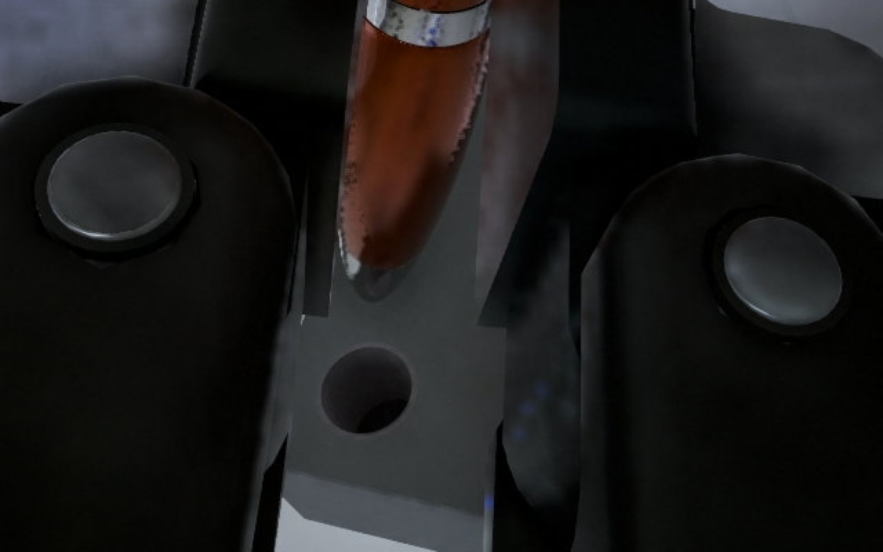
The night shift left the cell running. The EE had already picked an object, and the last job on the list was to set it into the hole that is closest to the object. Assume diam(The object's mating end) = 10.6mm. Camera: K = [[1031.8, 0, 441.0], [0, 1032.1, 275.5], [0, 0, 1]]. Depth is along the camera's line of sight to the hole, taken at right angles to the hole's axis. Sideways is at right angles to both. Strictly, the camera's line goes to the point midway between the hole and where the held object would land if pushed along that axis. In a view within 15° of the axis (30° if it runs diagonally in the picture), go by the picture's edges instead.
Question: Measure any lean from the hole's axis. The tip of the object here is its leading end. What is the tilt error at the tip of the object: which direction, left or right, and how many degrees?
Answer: Left, 15°
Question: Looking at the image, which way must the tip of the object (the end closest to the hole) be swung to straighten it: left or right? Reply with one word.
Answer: right
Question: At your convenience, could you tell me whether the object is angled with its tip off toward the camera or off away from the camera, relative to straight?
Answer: Away
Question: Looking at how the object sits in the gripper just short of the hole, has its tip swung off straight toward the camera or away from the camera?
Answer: Its tip has swung 11° away from the camera.
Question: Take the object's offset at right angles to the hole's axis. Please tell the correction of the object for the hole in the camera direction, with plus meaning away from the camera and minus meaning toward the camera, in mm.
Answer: -7 mm
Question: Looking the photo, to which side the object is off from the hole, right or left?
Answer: Right
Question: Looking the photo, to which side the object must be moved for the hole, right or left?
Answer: Left
